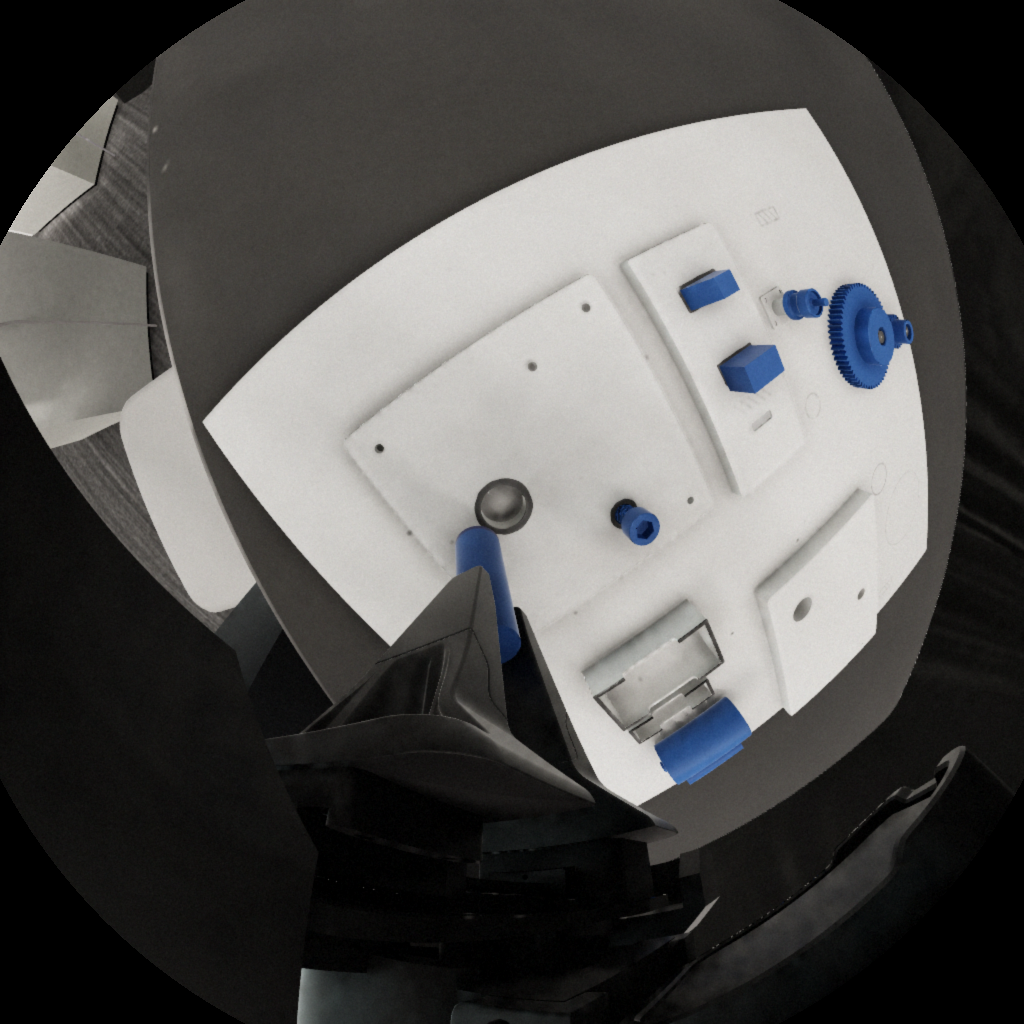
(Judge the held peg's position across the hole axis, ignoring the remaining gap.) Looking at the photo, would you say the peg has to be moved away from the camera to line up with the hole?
No
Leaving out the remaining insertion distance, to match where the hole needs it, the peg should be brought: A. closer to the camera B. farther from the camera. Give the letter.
A
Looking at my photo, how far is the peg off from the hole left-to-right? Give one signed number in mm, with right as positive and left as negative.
-13.0 mm
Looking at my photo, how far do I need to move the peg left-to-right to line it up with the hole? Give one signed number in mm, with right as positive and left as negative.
+13.0 mm
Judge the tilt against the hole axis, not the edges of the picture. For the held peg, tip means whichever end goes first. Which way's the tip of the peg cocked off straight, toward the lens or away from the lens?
Toward
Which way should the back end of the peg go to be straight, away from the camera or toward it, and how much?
Toward the camera, 9 degrees.
